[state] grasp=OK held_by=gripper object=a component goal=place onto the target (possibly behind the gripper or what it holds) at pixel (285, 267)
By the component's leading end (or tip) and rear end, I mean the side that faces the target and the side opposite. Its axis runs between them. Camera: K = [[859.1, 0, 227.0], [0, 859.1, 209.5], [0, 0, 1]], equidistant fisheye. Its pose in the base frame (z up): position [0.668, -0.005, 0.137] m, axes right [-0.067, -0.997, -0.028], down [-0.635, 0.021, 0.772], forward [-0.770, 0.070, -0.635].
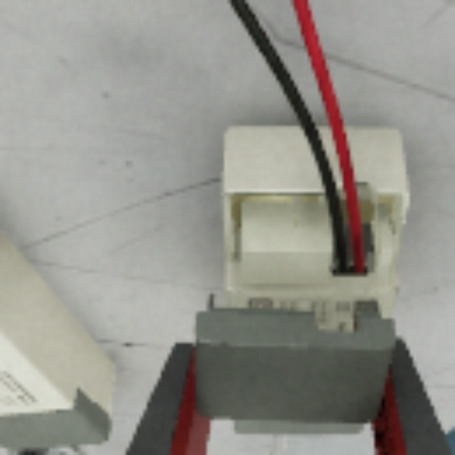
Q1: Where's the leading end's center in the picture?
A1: (290, 329)
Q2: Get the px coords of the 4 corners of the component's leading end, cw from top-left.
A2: (209, 290), (377, 296), (364, 363), (208, 358)
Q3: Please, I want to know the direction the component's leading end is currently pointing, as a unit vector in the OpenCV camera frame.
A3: [0.04, -0.63, 0.77]
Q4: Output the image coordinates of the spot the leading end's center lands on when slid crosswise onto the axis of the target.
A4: (286, 315)
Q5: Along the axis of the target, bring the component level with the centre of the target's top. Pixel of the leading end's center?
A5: (289, 282)
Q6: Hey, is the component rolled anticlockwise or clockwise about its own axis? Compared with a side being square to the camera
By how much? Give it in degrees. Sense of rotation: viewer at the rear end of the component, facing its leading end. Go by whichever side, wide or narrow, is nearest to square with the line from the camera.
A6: 5° clockwise
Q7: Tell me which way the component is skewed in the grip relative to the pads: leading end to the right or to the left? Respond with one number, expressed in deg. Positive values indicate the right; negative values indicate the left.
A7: 0
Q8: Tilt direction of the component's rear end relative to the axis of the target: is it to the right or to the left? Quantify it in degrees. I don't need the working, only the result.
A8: 0°
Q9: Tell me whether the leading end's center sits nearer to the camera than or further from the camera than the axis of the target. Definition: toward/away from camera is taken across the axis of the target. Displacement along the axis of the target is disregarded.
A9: further
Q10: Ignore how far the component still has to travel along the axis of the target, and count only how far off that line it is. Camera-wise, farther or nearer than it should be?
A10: Farther
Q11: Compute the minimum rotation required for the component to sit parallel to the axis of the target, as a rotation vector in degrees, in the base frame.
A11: [0, -11, 0]
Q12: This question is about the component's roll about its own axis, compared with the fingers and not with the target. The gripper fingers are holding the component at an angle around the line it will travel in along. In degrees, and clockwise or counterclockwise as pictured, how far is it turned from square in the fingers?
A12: 5 degrees, clockwise
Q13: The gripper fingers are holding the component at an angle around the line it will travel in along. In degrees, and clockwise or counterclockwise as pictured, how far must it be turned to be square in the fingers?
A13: 5 degrees, counterclockwise
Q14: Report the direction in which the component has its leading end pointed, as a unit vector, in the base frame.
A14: [-0.20, 0.00, -0.98]
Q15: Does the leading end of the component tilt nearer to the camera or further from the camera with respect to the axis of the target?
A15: further
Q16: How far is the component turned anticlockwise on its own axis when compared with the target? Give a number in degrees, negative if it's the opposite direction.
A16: -3
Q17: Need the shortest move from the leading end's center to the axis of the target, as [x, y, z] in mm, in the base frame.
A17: [5.7, 0.9, 0.0]
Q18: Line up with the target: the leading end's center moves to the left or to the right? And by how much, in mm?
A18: 1 mm left
